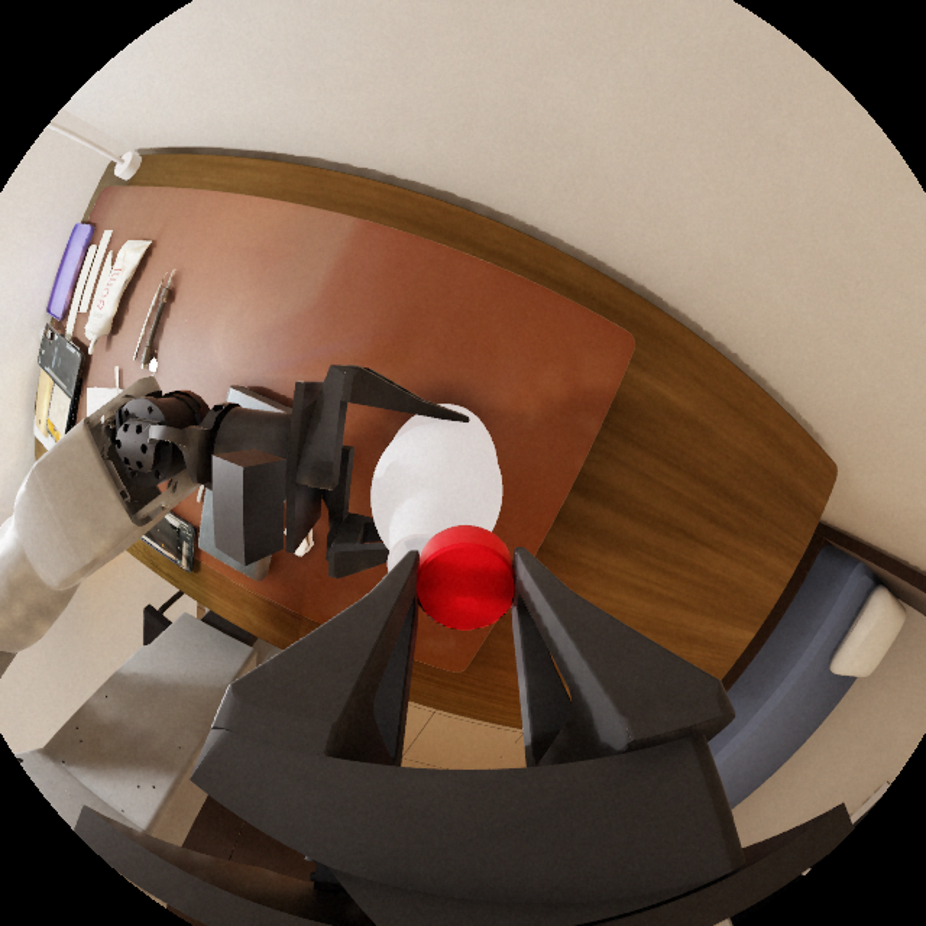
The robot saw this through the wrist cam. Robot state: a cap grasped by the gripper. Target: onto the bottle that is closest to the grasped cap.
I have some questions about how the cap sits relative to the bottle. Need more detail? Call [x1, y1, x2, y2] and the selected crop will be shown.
[290, 430, 570, 710]
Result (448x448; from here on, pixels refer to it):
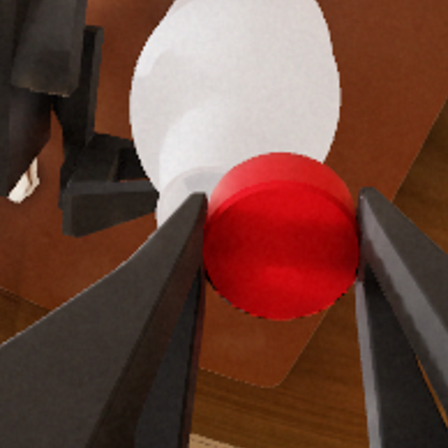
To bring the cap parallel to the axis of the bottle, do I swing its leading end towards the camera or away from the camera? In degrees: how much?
Towards, 1°
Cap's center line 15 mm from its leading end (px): (282, 256)
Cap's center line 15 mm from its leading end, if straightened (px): (282, 258)
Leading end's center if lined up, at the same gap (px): (211, 224)
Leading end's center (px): (280, 220)
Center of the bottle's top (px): (212, 218)
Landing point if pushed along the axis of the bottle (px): (280, 214)
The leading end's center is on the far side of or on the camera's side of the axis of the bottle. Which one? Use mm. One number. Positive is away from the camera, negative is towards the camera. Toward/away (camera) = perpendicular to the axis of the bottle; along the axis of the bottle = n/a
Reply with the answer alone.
-2.3
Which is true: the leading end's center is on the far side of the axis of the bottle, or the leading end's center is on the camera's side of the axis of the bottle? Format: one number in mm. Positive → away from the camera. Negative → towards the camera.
-2.3
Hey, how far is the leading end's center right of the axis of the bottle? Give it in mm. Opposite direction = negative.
+14.3
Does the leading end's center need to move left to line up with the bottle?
Yes
